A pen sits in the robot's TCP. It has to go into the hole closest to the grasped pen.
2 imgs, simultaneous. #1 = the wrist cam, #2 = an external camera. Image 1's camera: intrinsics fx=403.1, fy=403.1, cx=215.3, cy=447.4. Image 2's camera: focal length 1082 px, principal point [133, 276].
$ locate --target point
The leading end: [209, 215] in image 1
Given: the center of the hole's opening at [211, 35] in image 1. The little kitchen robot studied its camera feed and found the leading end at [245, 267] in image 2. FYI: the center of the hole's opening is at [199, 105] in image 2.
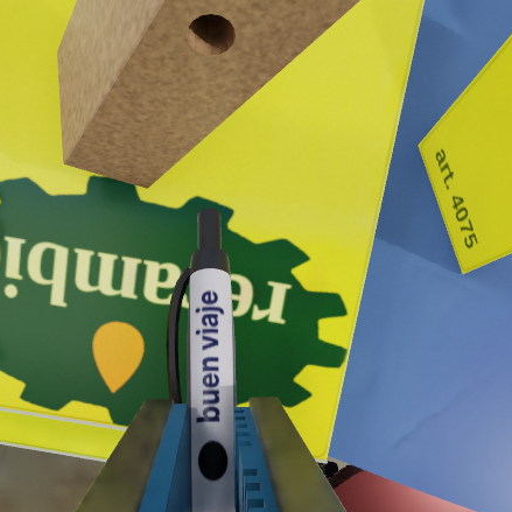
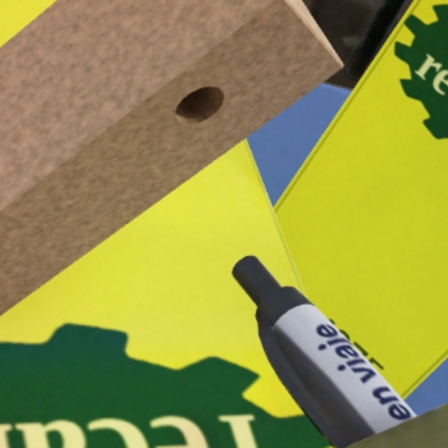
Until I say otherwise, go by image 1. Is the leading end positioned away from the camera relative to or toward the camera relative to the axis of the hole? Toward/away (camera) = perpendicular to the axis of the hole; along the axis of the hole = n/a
Away
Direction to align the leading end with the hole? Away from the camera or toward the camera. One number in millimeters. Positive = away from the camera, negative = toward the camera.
-8.8
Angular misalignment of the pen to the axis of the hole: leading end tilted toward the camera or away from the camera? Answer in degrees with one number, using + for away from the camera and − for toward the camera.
14
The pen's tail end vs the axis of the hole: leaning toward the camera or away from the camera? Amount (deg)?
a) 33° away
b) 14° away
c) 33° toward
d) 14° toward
d
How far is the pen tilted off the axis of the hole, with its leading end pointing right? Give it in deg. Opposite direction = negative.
-1
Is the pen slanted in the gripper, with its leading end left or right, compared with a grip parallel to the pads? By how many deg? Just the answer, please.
0°
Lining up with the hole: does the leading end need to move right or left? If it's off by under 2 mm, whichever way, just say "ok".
ok
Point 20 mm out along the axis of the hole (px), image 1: [211, 150]
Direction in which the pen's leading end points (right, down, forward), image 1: [-0.01, -1.00, 0.08]
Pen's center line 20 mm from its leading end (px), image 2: [311, 347]
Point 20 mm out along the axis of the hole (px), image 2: [247, 192]
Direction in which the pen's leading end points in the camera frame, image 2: [-0.46, -0.63, 0.63]
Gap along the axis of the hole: 28.8 mm
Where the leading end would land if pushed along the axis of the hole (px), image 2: [178, 140]
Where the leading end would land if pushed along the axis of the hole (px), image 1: [209, 70]
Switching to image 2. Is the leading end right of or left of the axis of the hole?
Left
